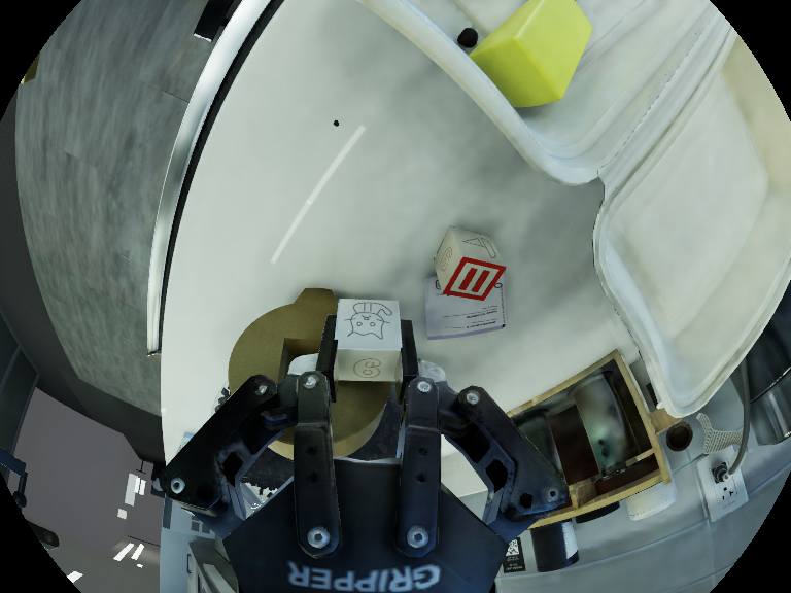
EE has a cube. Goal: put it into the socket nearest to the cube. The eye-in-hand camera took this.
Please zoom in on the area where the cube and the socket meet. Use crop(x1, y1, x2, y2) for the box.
crop(190, 200, 510, 520)
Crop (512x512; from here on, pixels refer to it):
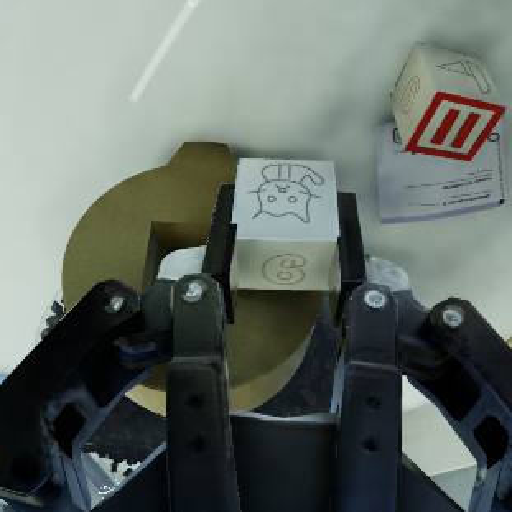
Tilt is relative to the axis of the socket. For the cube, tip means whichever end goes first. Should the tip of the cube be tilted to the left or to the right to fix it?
The tip should be tilted to the left.
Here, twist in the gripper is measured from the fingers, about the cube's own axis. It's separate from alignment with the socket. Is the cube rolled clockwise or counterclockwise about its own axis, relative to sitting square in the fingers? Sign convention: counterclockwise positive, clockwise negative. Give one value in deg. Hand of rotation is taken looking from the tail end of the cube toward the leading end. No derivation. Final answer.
1
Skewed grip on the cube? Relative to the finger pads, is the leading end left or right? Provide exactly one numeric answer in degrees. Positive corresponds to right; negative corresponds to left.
1
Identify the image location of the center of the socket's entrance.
[191, 261]
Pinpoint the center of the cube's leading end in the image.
[283, 251]
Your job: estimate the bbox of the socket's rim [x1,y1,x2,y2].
[139, 220, 239, 306]
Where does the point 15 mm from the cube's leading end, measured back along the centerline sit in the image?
[284, 225]
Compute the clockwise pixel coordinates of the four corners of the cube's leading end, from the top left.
[241, 214], [325, 216], [329, 291], [235, 289]
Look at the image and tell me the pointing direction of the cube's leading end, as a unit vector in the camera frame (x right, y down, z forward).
[-0.10, 0.69, 0.72]
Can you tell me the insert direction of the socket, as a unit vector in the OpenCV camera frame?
[-0.16, 0.69, 0.70]
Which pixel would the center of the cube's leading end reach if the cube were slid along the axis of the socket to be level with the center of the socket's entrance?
[280, 269]
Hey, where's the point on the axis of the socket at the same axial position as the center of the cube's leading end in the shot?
[188, 242]
